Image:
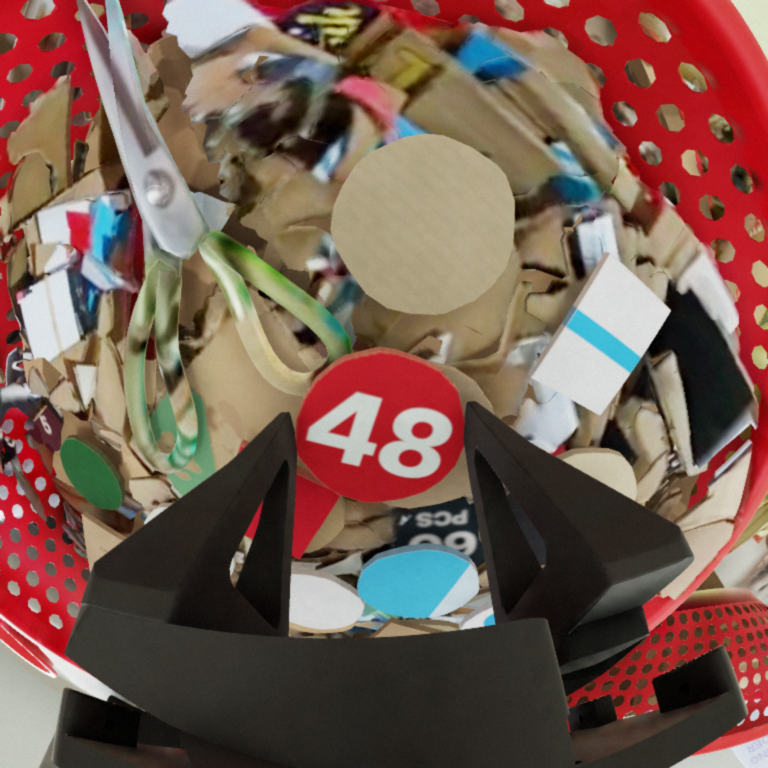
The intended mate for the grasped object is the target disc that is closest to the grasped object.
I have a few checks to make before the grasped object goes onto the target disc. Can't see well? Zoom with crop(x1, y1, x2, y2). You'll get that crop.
crop(160, 200, 590, 630)
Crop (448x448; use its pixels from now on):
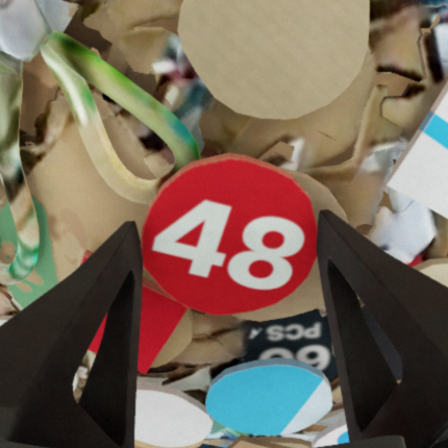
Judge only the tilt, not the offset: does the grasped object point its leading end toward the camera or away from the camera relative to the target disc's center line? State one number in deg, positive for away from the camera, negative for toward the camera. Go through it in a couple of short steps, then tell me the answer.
If it were straight, the grasped object would be seen about 32° from end-on
It's seen about 32° from end-on
Its tail end leans 32 - 32 = 0°
Answer: 0
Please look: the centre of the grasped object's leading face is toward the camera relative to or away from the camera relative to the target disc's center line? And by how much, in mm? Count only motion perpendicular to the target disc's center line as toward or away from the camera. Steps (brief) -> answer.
Leading end at (228, 240), target disc at (267, 254)
Gap along the axis ≈ 5.9 mm
Pushed straight on, it lands at (229, 230)
Its miss has a component of 22.1 px toward the camera
Scale that way ≈ 2.59 px/mm
Offset = 22.1 / 2.59 = 8.5 mm
Answer: toward, 8.5 mm
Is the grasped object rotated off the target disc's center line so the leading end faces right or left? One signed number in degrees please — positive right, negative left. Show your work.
Leading end at (228, 240)
10 mm back along its center line: (229, 258)
If it were straight, that would be at (226, 258)
The difference has a component of 3.6 px right
At about 3.46 px/mm, that's 3.6 / 3.46 = 1.0 mm
Its tail end leans asin(1.0 / 10) = 6° that way, so its leading end points left
Answer: -6
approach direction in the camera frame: [0.06, -0.41, 0.91]
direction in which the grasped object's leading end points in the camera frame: [-0.05, -0.42, 0.91]
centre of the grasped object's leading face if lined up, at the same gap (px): (268, 264)
